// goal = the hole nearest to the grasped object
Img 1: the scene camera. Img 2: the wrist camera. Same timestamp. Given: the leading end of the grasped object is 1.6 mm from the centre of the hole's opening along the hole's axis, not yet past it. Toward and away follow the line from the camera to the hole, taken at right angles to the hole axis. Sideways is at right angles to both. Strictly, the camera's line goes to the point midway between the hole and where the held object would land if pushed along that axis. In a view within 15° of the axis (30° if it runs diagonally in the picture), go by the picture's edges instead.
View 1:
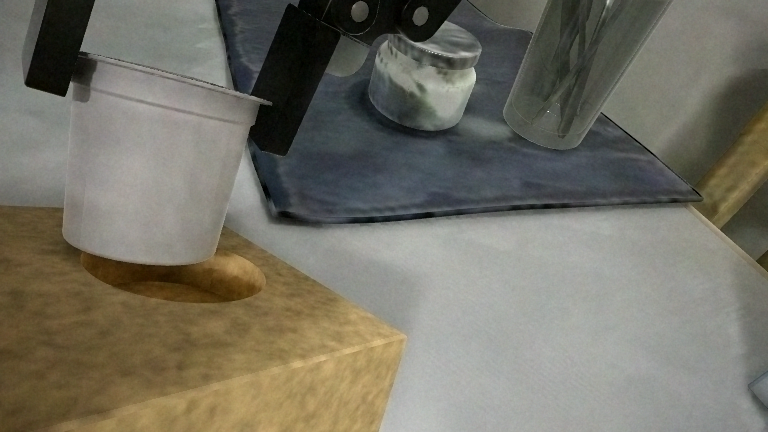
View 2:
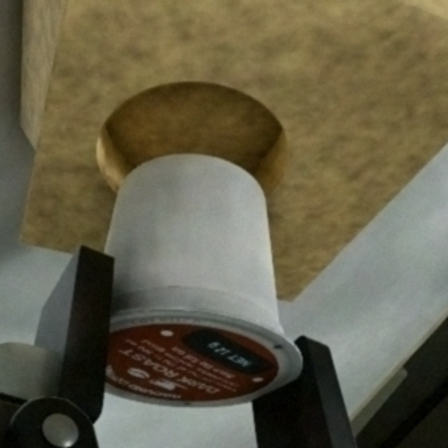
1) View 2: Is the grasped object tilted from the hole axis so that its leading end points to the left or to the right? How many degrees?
1° right
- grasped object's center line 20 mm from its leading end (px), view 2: (187, 270)
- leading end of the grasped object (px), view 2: (191, 203)
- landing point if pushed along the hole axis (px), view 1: (142, 249)
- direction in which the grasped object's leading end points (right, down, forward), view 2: [0.05, -0.85, 0.52]
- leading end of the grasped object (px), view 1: (143, 243)
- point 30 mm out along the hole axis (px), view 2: (189, 265)
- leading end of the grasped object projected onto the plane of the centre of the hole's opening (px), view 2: (191, 198)
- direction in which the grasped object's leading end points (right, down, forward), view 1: [-0.24, 0.96, 0.14]
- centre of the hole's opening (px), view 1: (179, 265)

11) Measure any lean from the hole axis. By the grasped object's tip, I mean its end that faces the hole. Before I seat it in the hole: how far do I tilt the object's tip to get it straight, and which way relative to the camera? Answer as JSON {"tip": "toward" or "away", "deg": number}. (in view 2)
{"tip": "away", "deg": 2}

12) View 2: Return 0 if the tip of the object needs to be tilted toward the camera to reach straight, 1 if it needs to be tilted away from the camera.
1
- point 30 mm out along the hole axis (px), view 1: (203, 154)
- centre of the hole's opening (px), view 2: (192, 161)
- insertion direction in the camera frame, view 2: [0.03, -0.83, 0.55]

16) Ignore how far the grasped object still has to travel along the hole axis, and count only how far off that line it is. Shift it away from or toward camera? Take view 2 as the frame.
Toward

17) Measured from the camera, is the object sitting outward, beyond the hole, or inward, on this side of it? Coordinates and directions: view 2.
Outward
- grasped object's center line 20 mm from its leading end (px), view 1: (156, 171)
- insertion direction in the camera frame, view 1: [-0.27, 0.95, 0.18]

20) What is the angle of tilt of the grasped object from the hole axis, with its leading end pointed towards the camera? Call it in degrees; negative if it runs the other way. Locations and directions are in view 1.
3

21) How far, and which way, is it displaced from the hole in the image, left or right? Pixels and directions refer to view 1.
10 mm left

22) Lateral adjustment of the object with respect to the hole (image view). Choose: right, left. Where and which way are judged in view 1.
Right
